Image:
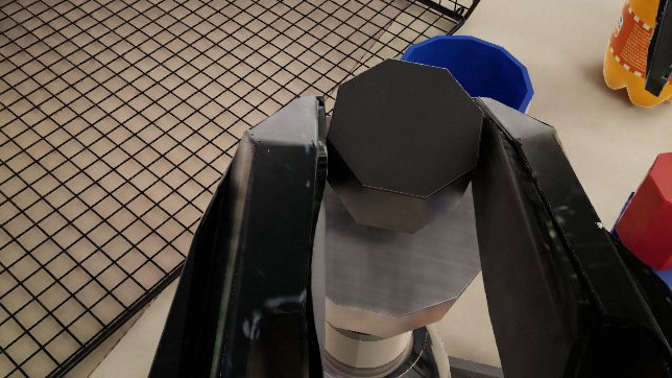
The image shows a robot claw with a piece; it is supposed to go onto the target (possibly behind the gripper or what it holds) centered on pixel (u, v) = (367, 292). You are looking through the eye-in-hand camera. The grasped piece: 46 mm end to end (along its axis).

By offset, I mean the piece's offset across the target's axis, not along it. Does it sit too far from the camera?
No.
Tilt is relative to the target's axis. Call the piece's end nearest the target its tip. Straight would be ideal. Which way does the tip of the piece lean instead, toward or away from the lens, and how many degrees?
Away from the lens, 15°
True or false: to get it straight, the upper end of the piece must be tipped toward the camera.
False
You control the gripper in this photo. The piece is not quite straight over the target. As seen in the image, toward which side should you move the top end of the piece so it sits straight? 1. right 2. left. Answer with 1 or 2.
2
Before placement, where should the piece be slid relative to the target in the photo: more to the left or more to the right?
It should be slid more to the left.
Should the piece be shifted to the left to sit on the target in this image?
Yes
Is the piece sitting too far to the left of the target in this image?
No
